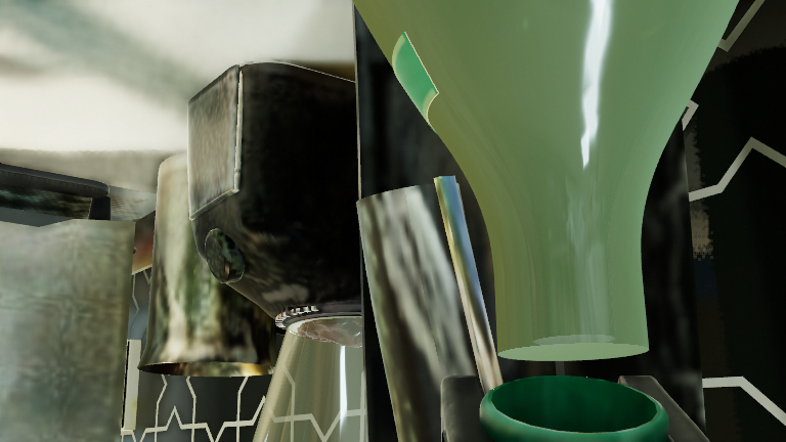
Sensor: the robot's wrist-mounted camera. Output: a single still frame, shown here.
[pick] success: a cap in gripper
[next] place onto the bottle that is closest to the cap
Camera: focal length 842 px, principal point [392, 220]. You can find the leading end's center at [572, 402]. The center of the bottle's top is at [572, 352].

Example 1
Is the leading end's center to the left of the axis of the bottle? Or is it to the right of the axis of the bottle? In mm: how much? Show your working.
Leading end at [572, 402], bottle at [572, 352]
Gap along the axis ≈ 8.2 mm
Pushed straight on, it lands at [569, 353]
Its miss has a component of 2.6 px to the left
Scale that way ≈ 5.97 px/mm
Offset = 2.6 / 5.97 = 0.4 mm
Final answer: 0.4 mm left

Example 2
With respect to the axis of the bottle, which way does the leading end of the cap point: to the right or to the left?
right

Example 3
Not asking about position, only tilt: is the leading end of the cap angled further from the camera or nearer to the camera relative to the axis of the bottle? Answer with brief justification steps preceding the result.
If it were straight, the cap would be seen about 87° from end-on
It's seen about 109° from end-on
Its back end leans 109 - 87 = 22° further from the camera, so its leading end points nearer to the camera
Final answer: nearer
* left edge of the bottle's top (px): [497, 355]
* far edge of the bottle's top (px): [572, 360]
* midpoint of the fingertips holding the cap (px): [544, 421]
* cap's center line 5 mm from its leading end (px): [571, 430]
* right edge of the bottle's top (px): [649, 350]
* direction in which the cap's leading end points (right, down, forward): [0.00, -0.99, -0.13]
